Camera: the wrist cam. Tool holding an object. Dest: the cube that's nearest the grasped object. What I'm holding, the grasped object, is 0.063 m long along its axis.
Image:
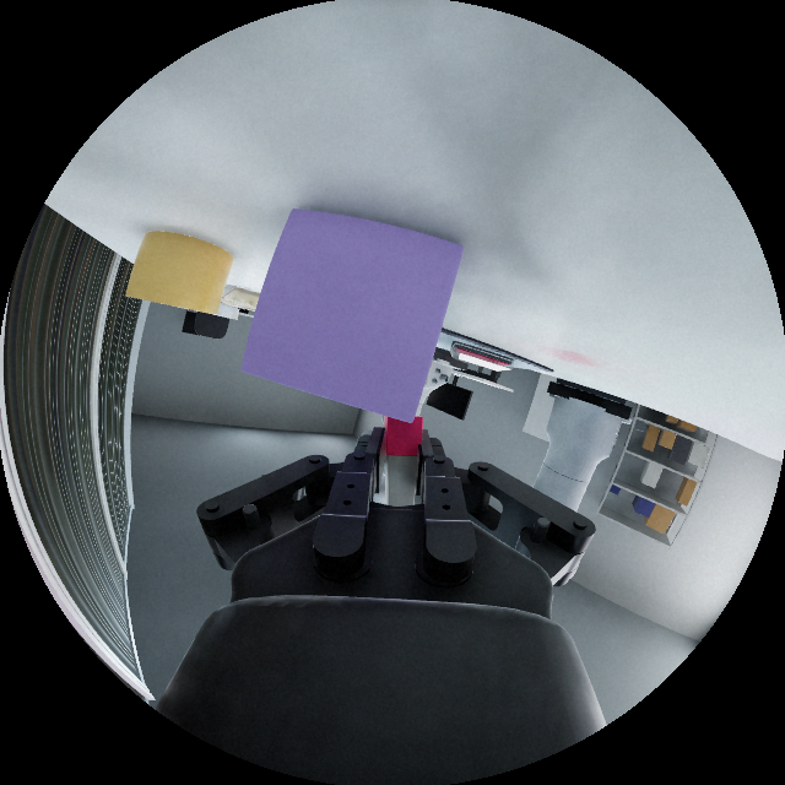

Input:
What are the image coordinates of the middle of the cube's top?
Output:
(339, 386)
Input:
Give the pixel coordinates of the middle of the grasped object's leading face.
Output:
(401, 415)
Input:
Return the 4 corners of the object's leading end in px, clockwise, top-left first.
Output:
(384, 414), (412, 415), (423, 416), (387, 415)
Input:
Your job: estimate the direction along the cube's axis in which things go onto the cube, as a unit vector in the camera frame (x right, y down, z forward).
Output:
[0.28, -0.95, -0.12]
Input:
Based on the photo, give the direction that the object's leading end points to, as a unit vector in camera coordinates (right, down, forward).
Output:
[0.04, -1.00, 0.07]
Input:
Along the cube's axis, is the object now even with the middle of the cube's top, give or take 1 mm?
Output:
no
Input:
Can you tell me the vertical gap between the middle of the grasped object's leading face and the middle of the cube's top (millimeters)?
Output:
9.3
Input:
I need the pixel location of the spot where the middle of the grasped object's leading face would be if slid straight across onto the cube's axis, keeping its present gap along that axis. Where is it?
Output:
(334, 404)
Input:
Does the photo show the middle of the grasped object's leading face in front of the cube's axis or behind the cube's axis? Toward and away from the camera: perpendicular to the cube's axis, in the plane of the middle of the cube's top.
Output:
behind
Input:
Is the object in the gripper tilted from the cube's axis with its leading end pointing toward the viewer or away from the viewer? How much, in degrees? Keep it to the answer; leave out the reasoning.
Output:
12° away
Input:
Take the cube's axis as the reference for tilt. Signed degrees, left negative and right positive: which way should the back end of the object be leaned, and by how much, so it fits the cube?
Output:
-14°
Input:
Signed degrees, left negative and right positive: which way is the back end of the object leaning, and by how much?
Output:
+14°
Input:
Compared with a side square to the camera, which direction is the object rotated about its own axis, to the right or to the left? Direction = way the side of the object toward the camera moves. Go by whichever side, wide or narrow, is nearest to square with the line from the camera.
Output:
right
